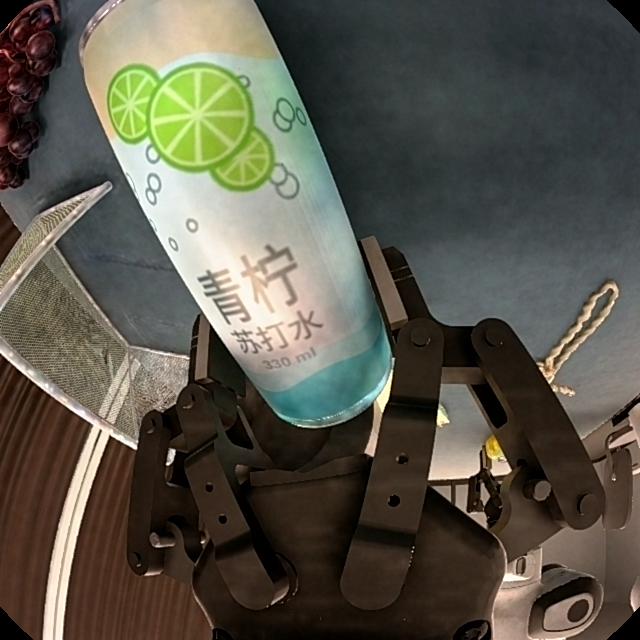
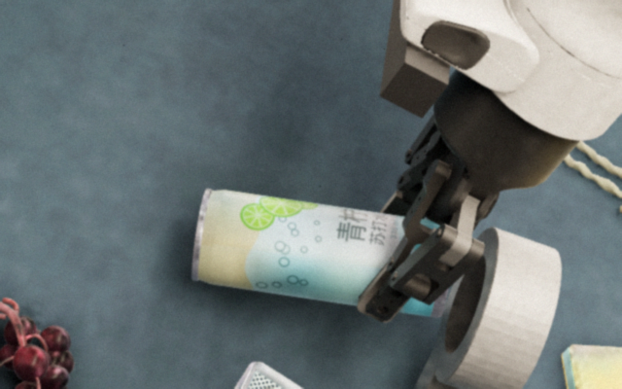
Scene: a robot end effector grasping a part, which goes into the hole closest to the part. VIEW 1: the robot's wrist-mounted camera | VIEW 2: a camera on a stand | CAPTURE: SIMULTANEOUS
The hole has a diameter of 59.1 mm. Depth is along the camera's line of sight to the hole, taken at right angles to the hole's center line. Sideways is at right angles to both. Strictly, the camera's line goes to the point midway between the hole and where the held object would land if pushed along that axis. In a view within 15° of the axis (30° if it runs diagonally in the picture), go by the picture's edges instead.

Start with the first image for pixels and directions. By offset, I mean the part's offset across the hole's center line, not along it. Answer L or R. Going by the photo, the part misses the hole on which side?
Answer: R
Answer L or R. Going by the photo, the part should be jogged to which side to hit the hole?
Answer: L
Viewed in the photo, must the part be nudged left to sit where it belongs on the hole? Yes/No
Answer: Yes
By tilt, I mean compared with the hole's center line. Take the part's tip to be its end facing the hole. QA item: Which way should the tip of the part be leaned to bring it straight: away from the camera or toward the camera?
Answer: The tip should be leaned 12° away from the camera.
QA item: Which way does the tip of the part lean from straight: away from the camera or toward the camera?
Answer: The tip leans 12° toward the camera.
